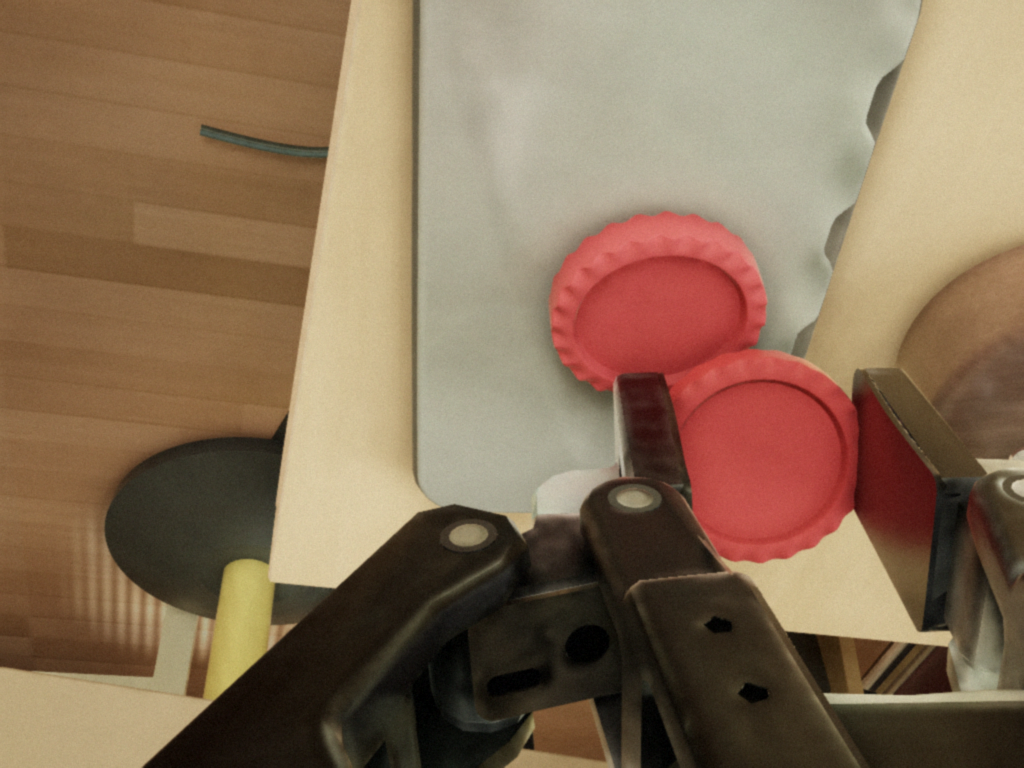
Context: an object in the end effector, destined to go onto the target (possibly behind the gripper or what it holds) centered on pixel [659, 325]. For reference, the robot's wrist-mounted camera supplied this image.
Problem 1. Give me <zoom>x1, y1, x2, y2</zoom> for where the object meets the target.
<zoom>440, 120, 990, 670</zoom>
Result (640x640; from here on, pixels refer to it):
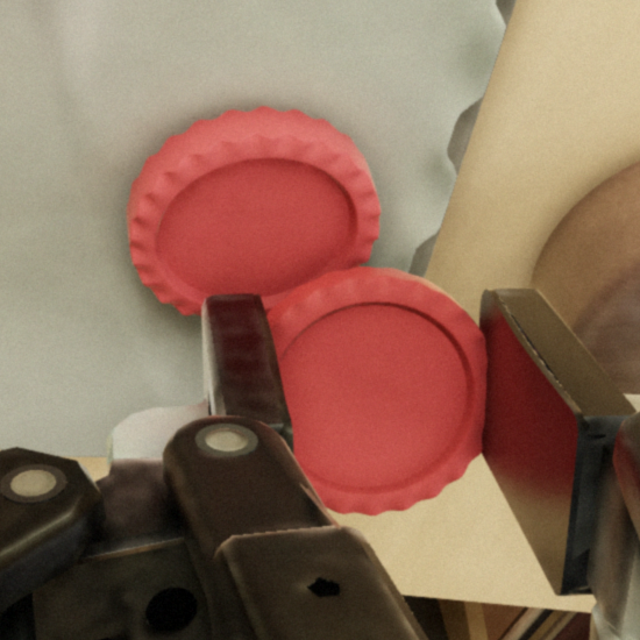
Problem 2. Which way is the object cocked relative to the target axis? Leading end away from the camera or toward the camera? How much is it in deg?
Away, 29°
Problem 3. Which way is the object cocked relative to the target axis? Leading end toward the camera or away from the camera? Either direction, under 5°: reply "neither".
Away
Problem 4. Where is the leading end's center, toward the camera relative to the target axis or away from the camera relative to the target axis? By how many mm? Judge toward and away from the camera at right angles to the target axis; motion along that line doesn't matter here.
Away, 19.9 mm
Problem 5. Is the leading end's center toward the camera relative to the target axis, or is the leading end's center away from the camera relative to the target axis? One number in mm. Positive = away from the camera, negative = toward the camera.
19.9
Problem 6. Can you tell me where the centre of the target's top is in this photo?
x=255, y=239
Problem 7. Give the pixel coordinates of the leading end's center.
x=362, y=384
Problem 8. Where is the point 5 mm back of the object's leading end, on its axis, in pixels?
x=369, y=397
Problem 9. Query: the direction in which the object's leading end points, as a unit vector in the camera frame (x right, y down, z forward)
[0.03, -0.27, 0.96]
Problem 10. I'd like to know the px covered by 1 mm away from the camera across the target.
5.8
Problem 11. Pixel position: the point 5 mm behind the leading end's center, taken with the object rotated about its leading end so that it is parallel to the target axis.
x=370, y=413
